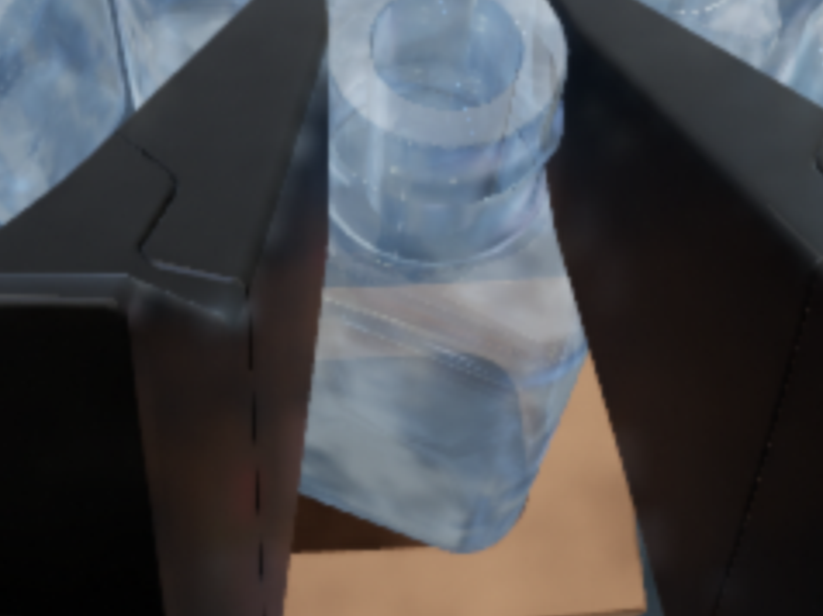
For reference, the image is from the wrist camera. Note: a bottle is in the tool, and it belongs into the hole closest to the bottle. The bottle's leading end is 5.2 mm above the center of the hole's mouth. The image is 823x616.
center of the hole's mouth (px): (379, 451)
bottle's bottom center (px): (394, 441)
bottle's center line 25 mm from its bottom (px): (406, 360)
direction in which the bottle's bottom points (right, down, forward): [0.00, 0.64, 0.77]
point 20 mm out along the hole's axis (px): (390, 405)
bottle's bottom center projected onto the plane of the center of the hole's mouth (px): (391, 452)
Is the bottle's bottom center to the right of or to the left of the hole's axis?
right
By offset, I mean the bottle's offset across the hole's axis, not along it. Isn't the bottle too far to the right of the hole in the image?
Yes
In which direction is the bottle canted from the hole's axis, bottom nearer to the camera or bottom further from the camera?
nearer
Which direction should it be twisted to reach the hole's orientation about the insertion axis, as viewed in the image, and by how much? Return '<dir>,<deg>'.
counterclockwise,26.6
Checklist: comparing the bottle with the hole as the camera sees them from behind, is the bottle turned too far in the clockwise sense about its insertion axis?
Yes
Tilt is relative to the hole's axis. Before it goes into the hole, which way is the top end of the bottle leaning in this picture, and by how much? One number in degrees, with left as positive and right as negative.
2.4°
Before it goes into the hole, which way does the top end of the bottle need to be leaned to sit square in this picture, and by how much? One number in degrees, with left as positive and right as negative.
-2.4°
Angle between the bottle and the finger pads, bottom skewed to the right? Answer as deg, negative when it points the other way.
0.4
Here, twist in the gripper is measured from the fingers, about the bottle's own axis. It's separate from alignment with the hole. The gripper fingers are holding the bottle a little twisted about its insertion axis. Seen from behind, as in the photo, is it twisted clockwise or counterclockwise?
Clockwise
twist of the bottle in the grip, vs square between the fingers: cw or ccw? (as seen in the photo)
cw
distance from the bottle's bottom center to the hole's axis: 1.6 mm
